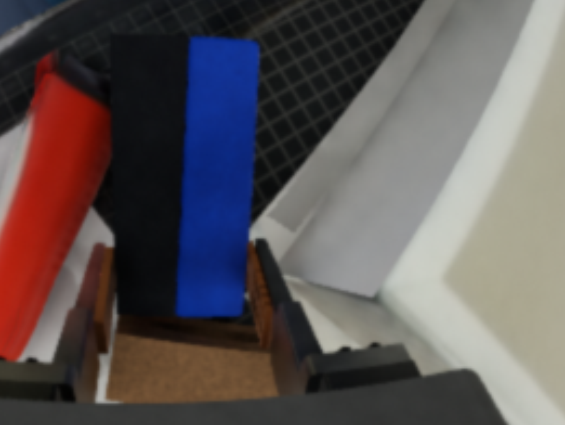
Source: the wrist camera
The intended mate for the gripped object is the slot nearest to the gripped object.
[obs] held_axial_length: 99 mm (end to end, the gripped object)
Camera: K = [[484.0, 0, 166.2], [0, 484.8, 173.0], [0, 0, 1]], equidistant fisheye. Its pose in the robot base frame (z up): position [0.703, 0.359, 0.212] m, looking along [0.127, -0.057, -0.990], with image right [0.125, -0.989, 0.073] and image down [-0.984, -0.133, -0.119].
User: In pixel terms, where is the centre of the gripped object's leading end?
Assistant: (178, 315)
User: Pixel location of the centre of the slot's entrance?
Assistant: (212, 333)
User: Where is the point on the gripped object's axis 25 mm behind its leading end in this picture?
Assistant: (181, 253)
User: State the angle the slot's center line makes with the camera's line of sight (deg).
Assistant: 58.4
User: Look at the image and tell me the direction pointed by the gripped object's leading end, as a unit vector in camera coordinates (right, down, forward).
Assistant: [-0.03, 0.97, 0.23]
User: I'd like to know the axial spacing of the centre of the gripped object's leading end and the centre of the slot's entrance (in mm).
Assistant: 5
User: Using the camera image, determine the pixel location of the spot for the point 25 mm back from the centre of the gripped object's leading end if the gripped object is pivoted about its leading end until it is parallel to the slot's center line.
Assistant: (191, 255)
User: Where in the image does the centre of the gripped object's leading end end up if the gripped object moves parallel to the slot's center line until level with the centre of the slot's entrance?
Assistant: (176, 326)
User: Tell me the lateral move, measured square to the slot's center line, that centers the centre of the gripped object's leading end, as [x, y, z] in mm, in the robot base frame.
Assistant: [-1.0, -13.7, 1.3]
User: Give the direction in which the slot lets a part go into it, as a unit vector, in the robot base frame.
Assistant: [-0.93, 0.03, -0.37]
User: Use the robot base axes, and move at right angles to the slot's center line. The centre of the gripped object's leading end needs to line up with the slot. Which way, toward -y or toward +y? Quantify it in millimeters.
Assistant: 14 mm -y
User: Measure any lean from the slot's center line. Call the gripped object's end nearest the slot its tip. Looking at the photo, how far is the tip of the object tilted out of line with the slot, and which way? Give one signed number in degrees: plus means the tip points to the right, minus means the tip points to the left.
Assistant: 8.6°
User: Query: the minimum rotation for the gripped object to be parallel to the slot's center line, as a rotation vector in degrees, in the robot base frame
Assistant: [3, -1, -8]
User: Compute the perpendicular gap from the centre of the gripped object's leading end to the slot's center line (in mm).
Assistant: 14
